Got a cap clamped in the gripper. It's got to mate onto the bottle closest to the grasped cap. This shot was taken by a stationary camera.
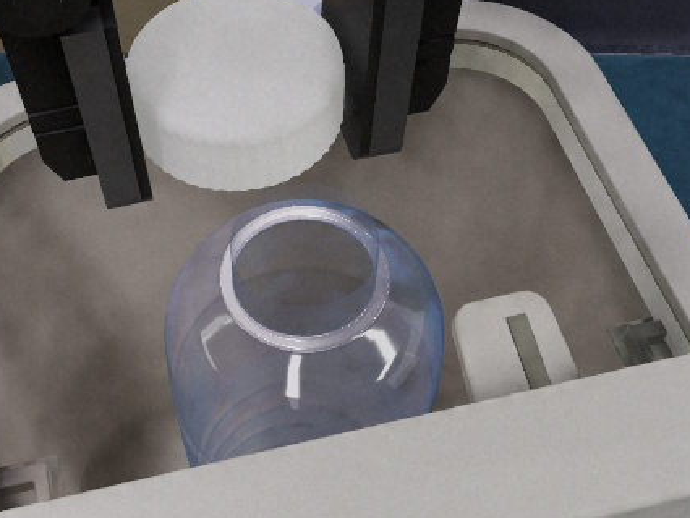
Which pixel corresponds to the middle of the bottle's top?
(304, 273)

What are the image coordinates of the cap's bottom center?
(237, 109)

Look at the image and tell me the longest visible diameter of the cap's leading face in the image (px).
212 px

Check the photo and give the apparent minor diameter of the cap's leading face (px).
156 px

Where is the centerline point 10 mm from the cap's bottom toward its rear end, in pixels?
(234, 61)

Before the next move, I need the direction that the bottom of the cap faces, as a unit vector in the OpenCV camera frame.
[0.03, 0.61, 0.79]

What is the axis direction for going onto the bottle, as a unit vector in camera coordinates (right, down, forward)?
[0.03, 0.60, 0.80]

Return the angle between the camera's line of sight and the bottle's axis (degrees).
32.8 degrees

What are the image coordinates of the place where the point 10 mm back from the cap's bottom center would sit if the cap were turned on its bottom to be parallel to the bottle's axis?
(234, 61)

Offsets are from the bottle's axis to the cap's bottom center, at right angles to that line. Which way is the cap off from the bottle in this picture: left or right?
left

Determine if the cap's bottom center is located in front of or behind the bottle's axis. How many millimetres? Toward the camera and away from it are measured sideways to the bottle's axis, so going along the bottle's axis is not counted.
Behind, 4.5 mm

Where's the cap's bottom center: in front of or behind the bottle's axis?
Behind

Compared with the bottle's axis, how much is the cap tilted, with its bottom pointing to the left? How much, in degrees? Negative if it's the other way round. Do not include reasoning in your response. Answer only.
+0.1
